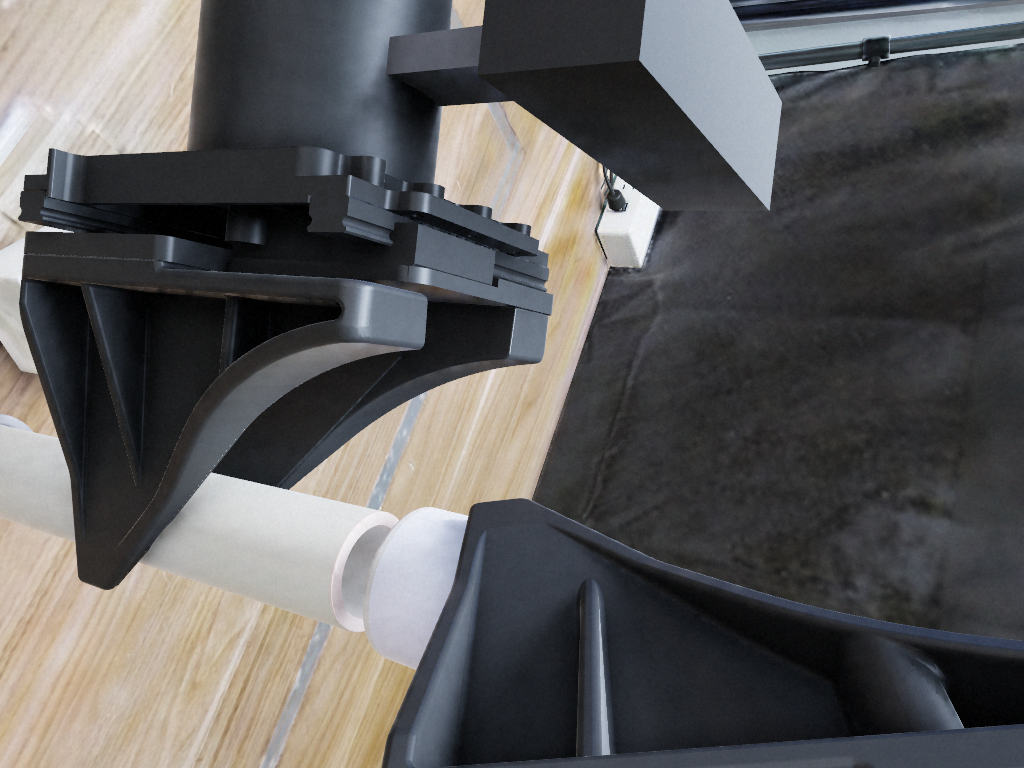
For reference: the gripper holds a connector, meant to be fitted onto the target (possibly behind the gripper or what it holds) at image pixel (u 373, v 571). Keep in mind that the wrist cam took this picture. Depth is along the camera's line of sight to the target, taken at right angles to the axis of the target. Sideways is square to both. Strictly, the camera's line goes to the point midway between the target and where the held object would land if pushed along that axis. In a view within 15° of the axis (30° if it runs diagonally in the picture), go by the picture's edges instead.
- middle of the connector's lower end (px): (411, 581)
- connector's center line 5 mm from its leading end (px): (429, 587)
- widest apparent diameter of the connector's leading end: 157 px
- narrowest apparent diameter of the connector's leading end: 85 px
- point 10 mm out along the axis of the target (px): (409, 581)
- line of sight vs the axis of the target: 55°

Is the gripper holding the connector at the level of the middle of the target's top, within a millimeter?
no
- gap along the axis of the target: 8.4 mm
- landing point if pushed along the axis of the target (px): (381, 573)
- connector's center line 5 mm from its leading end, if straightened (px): (430, 586)

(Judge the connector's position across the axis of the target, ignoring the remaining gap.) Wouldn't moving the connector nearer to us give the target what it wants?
Yes
